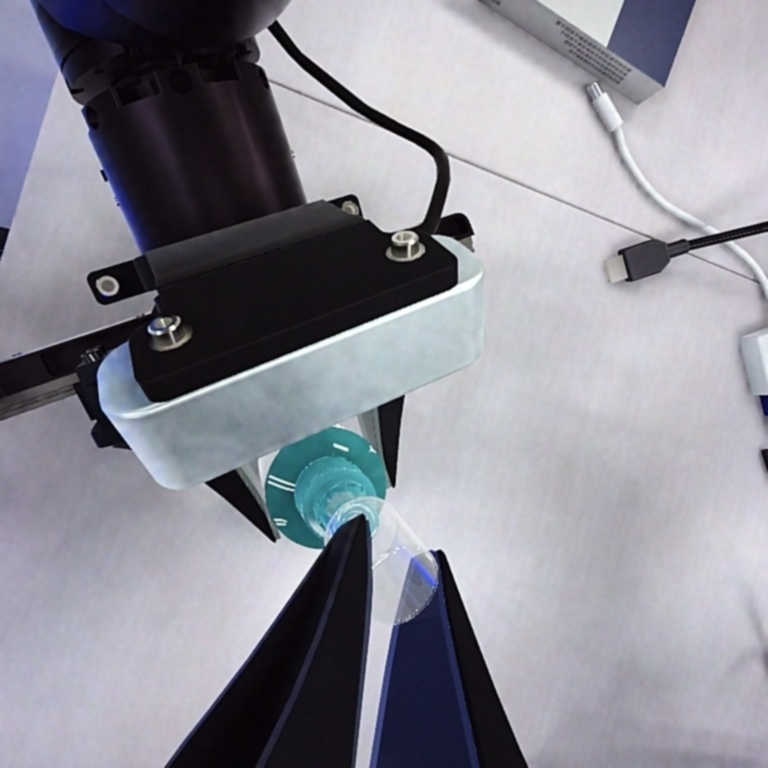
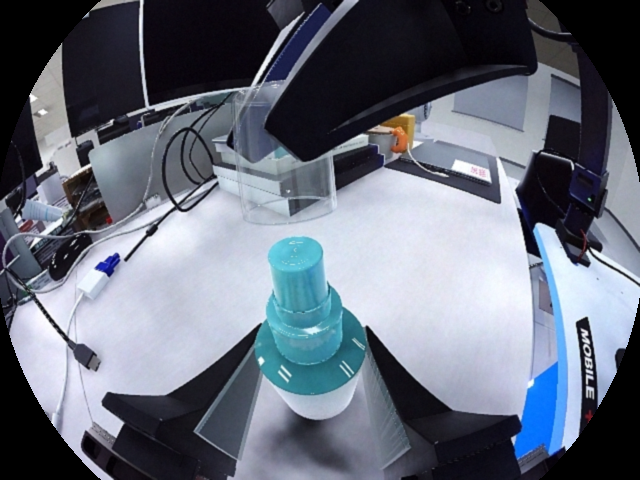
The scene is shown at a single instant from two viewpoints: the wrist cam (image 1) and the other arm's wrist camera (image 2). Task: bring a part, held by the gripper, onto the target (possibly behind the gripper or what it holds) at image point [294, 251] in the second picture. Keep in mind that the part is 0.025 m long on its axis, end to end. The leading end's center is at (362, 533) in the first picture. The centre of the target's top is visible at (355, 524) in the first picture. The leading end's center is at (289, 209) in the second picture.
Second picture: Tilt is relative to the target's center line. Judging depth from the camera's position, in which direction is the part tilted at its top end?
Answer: Away from the camera's position
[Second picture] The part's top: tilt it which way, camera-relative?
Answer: Toward the camera.
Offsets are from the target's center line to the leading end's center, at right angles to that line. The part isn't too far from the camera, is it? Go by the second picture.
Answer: No, it isn't.
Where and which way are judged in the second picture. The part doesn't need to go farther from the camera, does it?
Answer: Yes, it does.
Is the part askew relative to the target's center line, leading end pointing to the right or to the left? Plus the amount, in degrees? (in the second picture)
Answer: 0°
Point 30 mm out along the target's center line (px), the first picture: (382, 561)
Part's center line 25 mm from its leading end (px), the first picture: (400, 586)
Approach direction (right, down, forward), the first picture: [-0.26, -0.02, 0.97]
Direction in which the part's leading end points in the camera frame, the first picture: [-0.37, -0.20, 0.91]
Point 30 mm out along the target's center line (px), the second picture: (281, 129)
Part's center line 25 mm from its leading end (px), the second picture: (278, 93)
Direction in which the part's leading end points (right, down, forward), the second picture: [0.07, 0.91, 0.40]
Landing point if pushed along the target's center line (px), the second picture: (295, 255)
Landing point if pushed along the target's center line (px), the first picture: (352, 519)
